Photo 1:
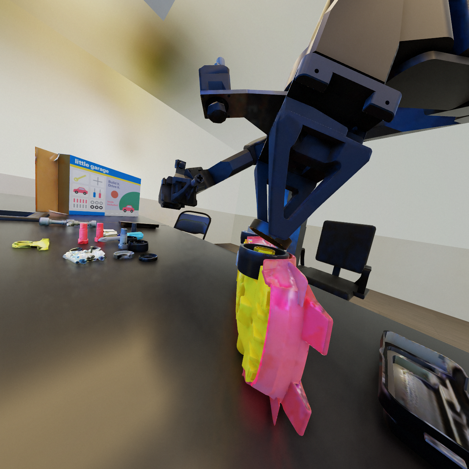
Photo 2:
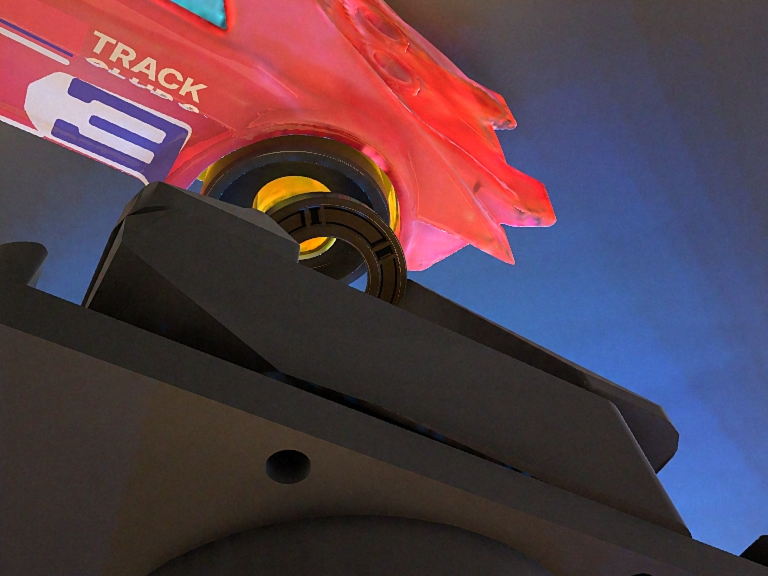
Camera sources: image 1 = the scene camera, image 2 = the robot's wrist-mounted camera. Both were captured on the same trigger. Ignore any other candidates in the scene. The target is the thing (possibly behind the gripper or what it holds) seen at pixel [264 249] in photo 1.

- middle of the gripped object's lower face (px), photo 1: [267, 238]
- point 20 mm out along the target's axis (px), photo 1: [268, 228]
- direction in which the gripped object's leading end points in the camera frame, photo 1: [-0.55, 0.84, -0.02]
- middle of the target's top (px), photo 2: [298, 229]
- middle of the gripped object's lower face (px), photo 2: [319, 271]
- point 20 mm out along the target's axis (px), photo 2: [299, 285]
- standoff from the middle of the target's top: 11 mm
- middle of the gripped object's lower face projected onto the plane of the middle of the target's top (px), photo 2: [318, 241]
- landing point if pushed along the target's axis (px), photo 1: [264, 250]
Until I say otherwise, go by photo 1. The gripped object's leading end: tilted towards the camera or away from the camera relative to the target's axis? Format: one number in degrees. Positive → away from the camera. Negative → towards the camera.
-14
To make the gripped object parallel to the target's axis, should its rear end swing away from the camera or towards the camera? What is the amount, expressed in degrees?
towards, 14 degrees
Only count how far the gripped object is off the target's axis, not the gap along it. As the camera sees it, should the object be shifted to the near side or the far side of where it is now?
the far side
